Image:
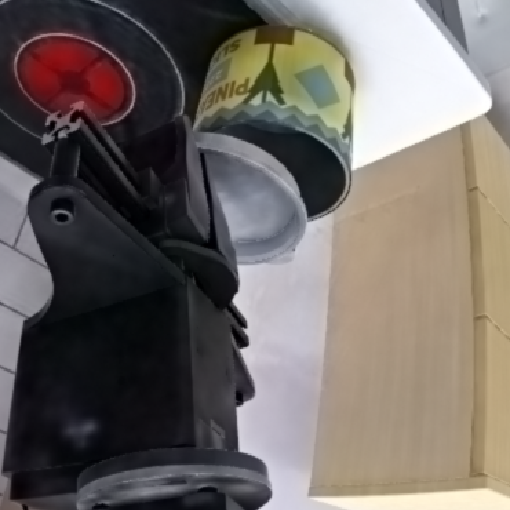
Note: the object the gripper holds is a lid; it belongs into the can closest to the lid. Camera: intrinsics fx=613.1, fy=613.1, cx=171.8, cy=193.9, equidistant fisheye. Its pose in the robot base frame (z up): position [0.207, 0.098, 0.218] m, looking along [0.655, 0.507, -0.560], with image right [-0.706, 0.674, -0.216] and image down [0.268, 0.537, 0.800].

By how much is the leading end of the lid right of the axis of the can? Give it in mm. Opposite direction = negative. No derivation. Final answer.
-16.4

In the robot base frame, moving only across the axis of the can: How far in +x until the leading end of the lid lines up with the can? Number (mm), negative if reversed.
-5.7

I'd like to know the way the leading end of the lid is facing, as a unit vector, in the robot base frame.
[-0.02, 0.06, -1.00]

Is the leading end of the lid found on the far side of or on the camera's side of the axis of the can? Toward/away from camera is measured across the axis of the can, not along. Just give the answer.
Camera's side

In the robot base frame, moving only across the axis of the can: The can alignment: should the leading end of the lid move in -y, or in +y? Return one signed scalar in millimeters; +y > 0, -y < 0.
17.5

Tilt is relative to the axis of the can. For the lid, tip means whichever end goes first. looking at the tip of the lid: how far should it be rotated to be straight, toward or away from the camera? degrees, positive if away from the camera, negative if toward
-2°

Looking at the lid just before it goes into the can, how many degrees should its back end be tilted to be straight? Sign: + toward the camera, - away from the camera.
-2°

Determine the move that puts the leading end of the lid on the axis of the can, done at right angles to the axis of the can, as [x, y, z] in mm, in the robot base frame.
[-5.7, 17.5, 0.0]
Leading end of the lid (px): [218, 190]
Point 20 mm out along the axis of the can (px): [259, 221]
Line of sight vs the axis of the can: 53°
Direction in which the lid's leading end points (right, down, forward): [0.27, -0.77, 0.58]
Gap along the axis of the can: 16.2 mm
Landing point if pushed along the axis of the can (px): [226, 155]
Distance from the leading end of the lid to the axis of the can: 18.4 mm
